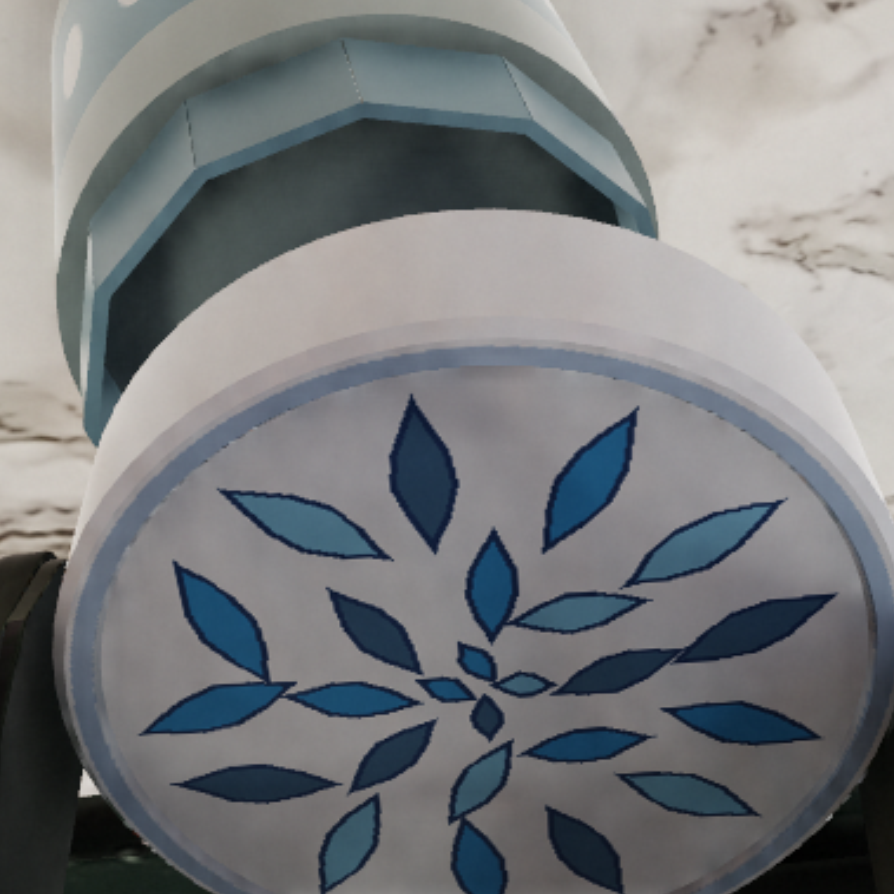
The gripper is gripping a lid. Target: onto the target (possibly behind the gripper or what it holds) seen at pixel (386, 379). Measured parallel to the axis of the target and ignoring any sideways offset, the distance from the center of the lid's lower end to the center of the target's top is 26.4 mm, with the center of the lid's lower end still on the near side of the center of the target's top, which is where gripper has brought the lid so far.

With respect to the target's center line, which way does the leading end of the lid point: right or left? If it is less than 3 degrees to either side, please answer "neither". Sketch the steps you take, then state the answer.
Leading end at (476, 563)
10 mm back along its center line: (481, 644)
If it were straight, that would be at (502, 650)
The difference has a component of 18.5 px left
At about 12.88 px/mm, that's 18.5 / 12.88 = 1.4 mm
Its rear end leans asin(1.4 / 10) = 8° that way, so its leading end points right
Answer: Right
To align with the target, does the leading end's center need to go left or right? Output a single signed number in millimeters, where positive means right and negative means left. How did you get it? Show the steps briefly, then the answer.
Leading end at (476, 563), target at (386, 379)
Gap along the axis ≈ 26.4 mm
Pushed straight on, it lands at (418, 374)
Its miss has a component of 32.2 px right
Scale that way ≈ 10.55 px/mm
Offset = 32.2 / 10.55 = 3.1 mm
Answer: -3.1
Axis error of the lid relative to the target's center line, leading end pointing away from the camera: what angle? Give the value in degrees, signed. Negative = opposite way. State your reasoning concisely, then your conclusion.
Leading end at (476, 563)
10 mm back along its center line: (481, 644)
If it were straight, that would be at (502, 650)
The difference has a component of 10.2 px toward the camera
At about 8.62 px/mm, that's 10.2 / 8.62 = 1.2 mm
Its rear end leans asin(1.2 / 10) = 7° that way, so its leading end points away from the camera
Answer: 7
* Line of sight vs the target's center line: 38 degrees
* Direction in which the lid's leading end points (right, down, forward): [-0.02, -0.60, 0.80]
